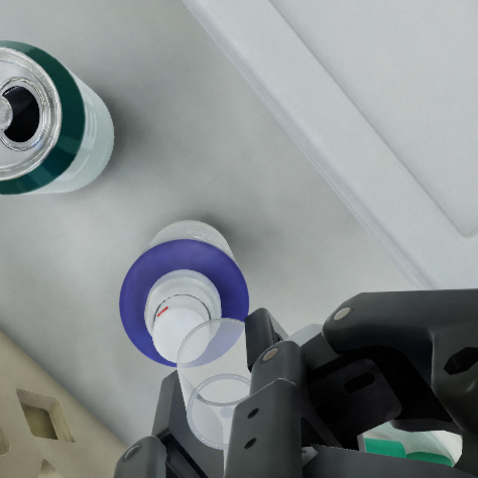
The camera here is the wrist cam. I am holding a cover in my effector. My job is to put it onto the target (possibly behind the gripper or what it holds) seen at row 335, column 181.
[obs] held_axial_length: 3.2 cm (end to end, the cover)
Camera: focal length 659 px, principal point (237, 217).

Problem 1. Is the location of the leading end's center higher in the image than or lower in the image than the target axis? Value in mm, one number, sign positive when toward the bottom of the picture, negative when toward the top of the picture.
3.3

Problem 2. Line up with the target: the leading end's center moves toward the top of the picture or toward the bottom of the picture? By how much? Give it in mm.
Up, 3.3 mm

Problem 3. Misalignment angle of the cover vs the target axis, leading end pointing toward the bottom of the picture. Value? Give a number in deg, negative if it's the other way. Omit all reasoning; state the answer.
-6

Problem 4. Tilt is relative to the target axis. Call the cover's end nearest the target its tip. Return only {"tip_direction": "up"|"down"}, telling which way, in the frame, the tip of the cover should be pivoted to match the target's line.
{"tip_direction": "down"}

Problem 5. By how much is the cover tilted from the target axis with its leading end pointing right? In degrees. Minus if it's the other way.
0
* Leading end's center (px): (223, 362)
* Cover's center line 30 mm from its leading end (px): (227, 410)
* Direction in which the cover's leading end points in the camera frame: [-0.05, -0.16, 0.99]

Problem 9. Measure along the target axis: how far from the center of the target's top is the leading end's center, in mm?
Hard to tell from nearly end-on: about 4 to 25 mm. A side view would settle it.
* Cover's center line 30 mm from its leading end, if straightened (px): (227, 396)
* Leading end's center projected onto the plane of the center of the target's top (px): (221, 345)
